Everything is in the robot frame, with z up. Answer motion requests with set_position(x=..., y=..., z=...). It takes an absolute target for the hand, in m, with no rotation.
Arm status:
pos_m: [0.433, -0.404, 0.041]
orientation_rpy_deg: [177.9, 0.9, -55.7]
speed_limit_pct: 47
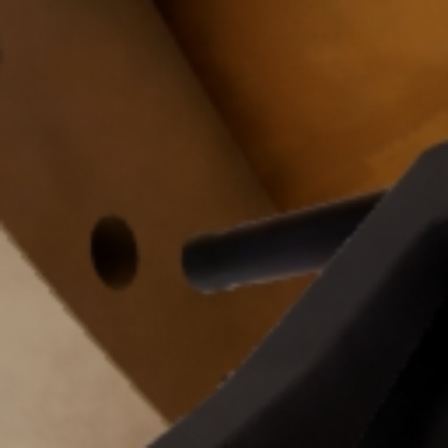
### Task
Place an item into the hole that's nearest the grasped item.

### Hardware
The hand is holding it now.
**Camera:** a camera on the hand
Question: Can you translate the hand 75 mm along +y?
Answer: set_position(x=0.433, y=-0.329, z=0.041)
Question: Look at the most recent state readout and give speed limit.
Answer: 47%
